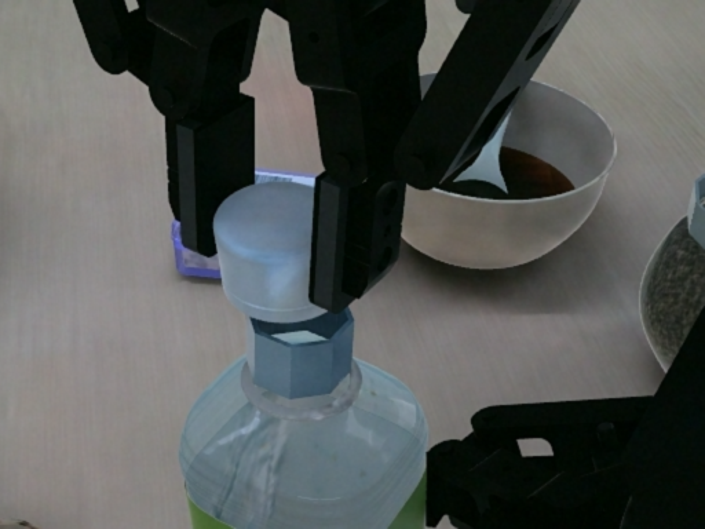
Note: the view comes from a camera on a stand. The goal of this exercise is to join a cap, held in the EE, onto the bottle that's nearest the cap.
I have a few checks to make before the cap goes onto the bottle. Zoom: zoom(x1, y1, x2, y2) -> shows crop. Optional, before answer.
zoom(200, 170, 420, 390)
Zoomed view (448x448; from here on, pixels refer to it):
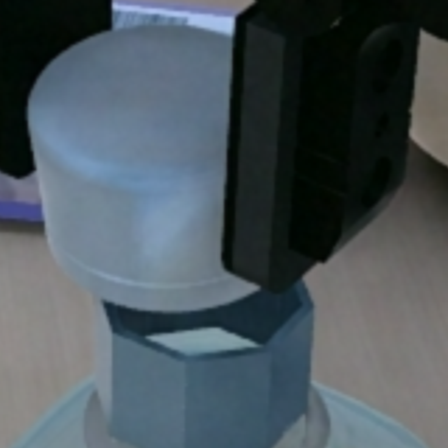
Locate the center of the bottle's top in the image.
[205, 293]
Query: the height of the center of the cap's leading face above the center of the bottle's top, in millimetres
6.1 mm
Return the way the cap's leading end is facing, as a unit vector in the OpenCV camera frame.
[0.00, 0.76, 0.65]
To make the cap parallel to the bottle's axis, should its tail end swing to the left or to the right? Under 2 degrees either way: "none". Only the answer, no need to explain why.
right
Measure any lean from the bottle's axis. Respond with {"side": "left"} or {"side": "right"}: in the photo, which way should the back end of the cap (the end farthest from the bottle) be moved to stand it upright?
{"side": "right"}
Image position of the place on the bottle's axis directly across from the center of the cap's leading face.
[207, 254]
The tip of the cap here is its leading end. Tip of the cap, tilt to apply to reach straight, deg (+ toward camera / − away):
4°
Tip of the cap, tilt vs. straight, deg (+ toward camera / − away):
-4°
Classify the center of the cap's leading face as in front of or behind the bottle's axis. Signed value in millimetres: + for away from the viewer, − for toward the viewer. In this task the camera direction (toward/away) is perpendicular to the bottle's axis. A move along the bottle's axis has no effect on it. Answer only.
5.5
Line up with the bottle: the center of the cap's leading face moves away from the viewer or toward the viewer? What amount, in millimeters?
toward, 5.5 mm
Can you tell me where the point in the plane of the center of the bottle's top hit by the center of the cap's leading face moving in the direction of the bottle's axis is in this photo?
[174, 264]
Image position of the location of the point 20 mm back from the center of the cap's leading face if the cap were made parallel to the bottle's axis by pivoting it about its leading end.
[179, 93]
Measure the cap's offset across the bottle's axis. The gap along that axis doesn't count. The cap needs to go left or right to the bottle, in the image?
Right
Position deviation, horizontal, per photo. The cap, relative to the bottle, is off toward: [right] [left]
Left
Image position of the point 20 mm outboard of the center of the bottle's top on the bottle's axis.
[210, 162]
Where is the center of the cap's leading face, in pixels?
[175, 225]
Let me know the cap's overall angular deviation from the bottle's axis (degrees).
5 degrees
